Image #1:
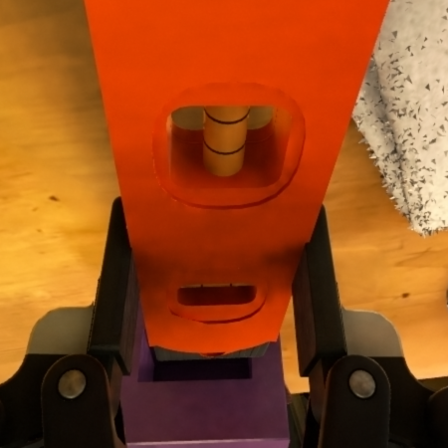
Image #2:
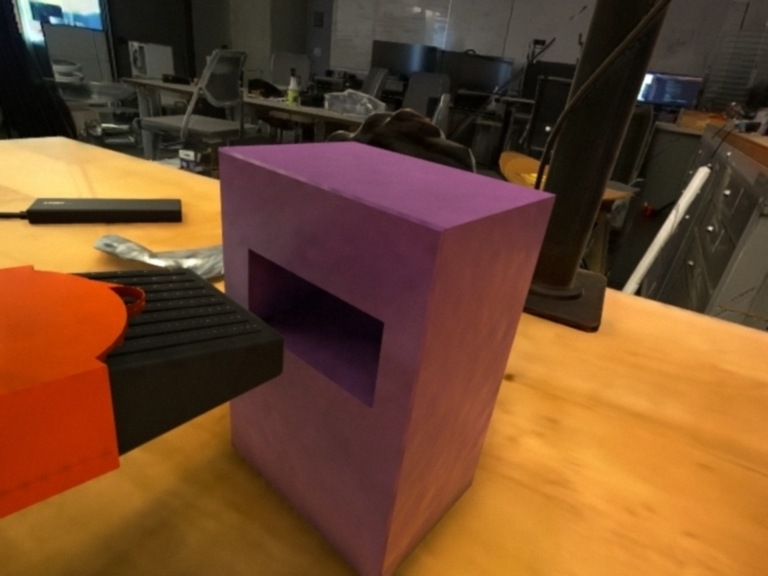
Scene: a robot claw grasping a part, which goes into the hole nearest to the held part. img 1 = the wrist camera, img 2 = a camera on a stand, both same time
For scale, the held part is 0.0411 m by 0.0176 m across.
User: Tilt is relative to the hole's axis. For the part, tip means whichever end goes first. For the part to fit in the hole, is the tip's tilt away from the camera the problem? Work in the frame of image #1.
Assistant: Yes
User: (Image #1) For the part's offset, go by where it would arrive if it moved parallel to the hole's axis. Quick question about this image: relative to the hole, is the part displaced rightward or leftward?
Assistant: It's displaced rightward.
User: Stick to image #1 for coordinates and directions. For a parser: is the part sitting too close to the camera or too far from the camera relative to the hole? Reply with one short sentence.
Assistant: It is too close to the camera.
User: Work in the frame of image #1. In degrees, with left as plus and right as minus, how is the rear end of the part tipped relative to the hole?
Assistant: -3°
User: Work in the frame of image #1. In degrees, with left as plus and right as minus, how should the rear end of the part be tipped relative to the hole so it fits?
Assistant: +3°
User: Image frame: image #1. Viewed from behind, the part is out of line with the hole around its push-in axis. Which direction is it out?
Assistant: Counterclockwise
